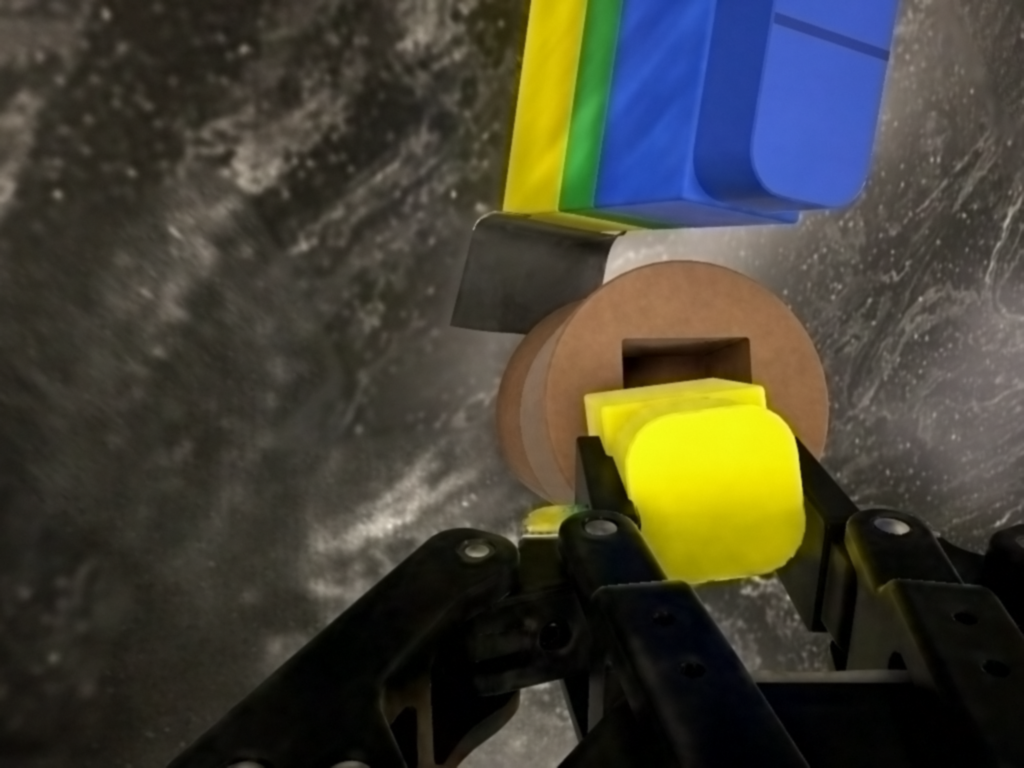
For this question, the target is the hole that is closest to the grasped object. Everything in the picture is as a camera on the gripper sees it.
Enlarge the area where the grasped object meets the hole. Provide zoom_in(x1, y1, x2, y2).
zoom_in(480, 210, 830, 560)
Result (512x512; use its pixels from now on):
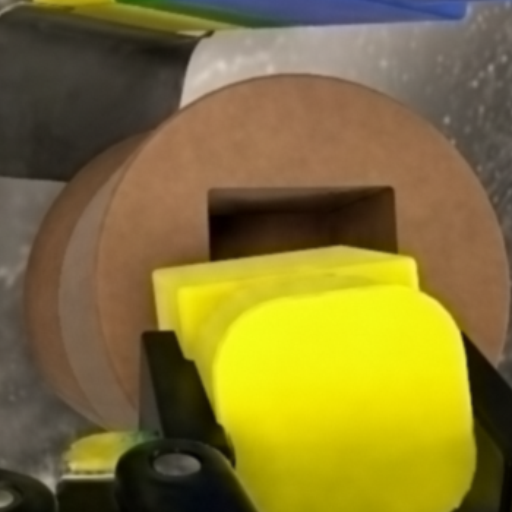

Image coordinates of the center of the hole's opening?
[306, 282]

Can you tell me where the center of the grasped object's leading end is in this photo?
[260, 353]

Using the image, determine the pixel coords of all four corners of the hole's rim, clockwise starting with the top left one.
[206, 188], [394, 185], [405, 377], [214, 383]

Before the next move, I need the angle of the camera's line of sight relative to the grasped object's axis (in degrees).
12°

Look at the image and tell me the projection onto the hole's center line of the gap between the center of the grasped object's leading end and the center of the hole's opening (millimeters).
5.1 mm

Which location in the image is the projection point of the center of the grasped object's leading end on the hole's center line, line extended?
[315, 280]

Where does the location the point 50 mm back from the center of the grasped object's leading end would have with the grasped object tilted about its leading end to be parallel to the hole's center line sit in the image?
[377, 343]

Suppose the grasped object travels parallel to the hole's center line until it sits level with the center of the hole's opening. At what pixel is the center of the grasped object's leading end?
[251, 354]

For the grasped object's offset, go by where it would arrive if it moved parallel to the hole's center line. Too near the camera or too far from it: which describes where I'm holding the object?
Too near the camera.

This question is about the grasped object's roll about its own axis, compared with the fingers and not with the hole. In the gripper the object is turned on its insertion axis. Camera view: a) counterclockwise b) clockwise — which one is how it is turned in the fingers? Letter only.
a

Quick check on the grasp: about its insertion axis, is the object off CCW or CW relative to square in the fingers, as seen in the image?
CCW

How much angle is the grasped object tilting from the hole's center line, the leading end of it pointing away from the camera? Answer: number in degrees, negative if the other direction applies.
8

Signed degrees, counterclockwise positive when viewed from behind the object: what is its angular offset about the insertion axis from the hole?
+6
